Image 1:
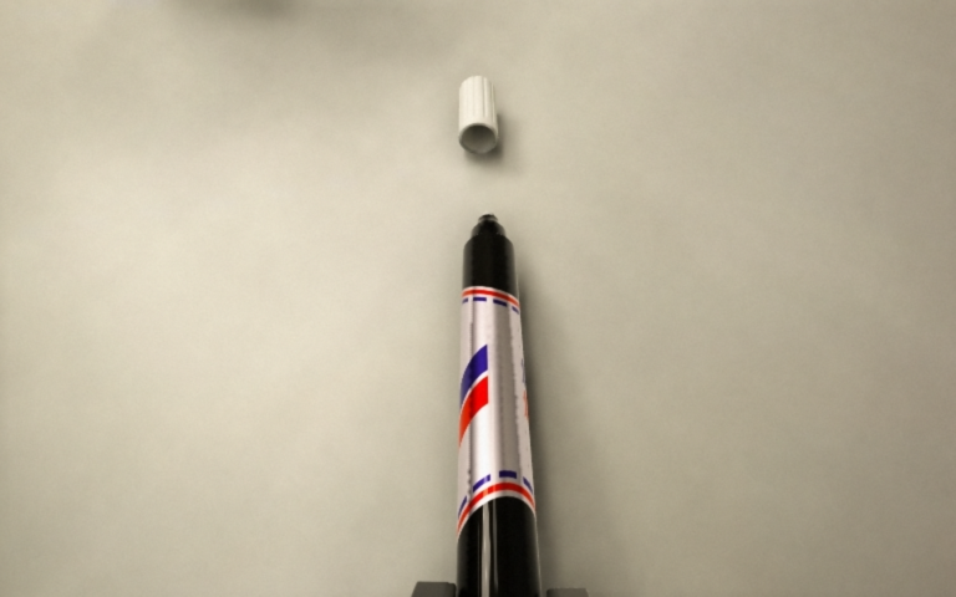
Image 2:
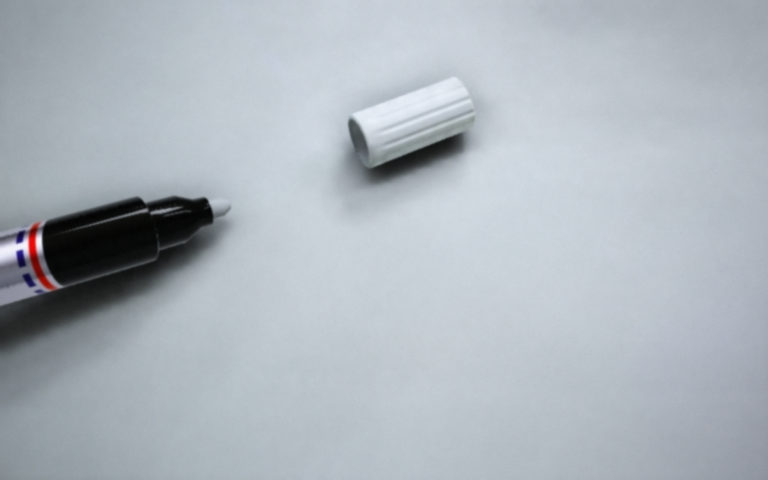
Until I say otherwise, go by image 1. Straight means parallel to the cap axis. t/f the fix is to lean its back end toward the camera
false
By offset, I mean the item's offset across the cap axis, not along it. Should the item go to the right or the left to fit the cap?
It should go to the left.
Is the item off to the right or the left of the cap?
It's off to the right.
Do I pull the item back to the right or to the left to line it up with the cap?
left
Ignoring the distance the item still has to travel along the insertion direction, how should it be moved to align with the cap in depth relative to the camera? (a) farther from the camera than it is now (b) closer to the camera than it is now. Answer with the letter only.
b
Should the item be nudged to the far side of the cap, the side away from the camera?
No
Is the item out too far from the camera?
Yes
